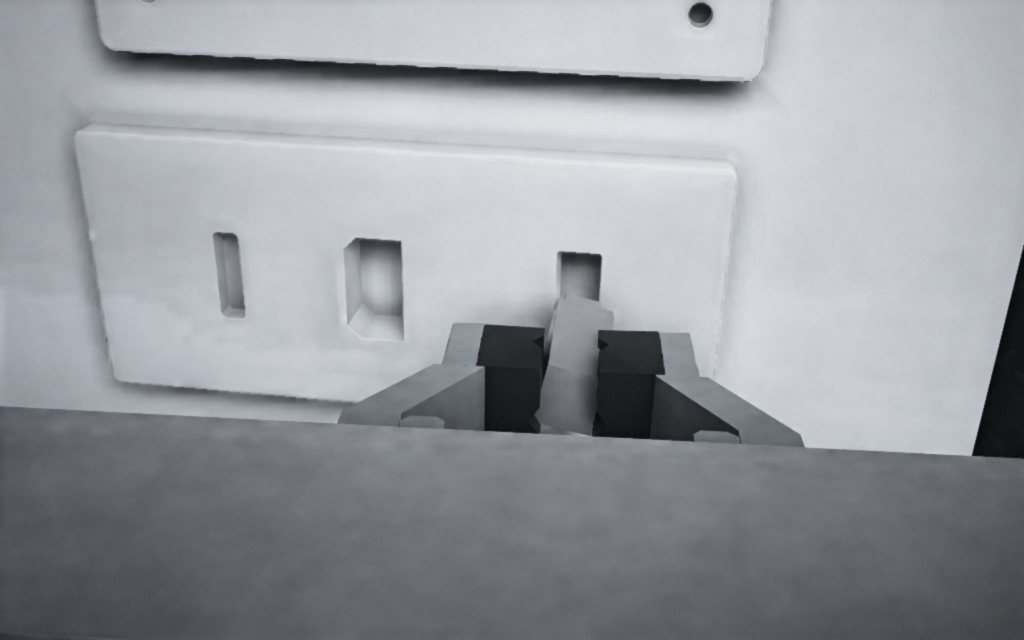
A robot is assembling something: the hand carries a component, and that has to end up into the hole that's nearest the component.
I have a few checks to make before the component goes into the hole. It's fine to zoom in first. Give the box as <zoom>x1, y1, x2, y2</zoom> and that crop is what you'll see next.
<zoom>380, 170, 710, 500</zoom>
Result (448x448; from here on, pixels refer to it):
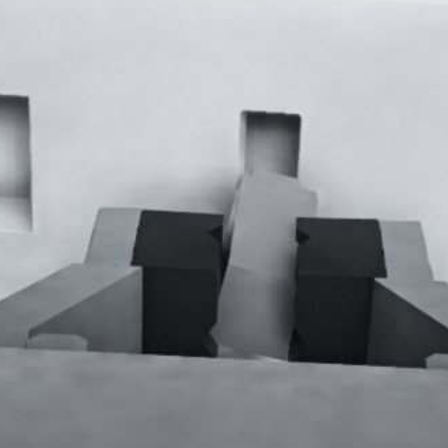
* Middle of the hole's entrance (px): [266, 185]
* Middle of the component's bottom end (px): [258, 239]
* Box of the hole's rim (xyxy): [234, 110, 301, 258]
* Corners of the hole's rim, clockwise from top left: [240, 110], [301, 114], [292, 258], [234, 253]
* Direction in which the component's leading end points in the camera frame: [0.06, -0.30, 0.95]
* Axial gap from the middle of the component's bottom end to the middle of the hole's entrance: 6.9 mm
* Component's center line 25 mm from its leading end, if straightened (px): [237, 337]
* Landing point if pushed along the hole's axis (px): [262, 215]
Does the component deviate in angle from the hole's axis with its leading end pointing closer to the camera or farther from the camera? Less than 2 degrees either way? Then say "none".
Farther
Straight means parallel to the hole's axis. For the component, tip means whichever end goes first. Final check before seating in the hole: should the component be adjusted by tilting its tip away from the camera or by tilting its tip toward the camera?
It should be adjusted by tilting its tip 9° toward the camera.
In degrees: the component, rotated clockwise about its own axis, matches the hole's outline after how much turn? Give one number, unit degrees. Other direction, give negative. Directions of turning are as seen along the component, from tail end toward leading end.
-12
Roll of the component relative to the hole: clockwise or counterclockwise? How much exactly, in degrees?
Clockwise, 12 degrees
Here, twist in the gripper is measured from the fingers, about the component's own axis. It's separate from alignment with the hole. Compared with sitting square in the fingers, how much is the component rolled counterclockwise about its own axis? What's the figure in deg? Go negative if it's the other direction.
-12
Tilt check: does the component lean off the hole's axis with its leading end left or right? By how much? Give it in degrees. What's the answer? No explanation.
Left, 3 degrees
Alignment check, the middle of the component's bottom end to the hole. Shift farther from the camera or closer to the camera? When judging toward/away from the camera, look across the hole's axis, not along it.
Closer
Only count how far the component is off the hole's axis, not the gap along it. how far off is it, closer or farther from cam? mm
farther, 4.4 mm
